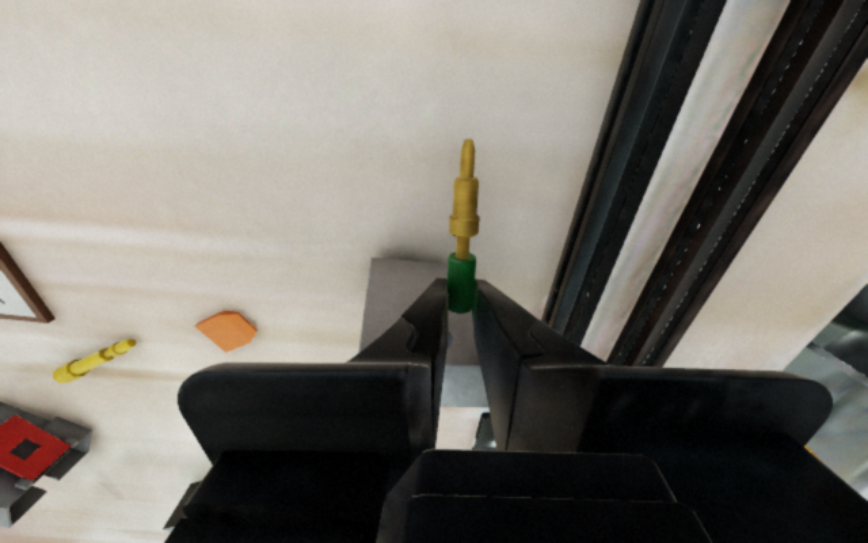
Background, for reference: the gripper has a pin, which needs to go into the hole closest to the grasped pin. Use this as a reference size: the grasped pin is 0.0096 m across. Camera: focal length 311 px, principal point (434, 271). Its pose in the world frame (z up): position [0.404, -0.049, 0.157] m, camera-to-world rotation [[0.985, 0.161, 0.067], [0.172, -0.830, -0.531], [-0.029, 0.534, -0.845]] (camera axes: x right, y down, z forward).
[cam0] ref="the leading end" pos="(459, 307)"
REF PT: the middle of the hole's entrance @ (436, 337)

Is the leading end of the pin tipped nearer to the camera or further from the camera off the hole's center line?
nearer

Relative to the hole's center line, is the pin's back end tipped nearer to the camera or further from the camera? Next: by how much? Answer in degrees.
5° further

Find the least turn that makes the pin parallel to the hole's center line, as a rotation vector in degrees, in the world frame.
[6, 0, -9]

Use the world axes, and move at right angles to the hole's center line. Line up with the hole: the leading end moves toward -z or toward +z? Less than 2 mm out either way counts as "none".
-z

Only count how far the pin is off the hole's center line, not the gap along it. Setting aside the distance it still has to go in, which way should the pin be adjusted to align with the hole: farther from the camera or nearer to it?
Farther

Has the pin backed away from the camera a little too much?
No

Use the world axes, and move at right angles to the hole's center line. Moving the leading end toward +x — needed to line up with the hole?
no

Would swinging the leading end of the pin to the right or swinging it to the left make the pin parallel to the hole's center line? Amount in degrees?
10° left

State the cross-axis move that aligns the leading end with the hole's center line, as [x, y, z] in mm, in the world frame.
[-4.4, 0.0, -6.2]
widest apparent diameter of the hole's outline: 34 px
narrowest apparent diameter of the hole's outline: 24 px
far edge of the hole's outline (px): (439, 326)
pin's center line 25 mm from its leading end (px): (462, 242)
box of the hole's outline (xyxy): [420, 325, 453, 350]
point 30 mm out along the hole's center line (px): (451, 278)
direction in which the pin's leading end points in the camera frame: [-0.01, 0.90, 0.44]
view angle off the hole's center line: 46°
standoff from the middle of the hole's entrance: 22 mm
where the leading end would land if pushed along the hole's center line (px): (447, 350)
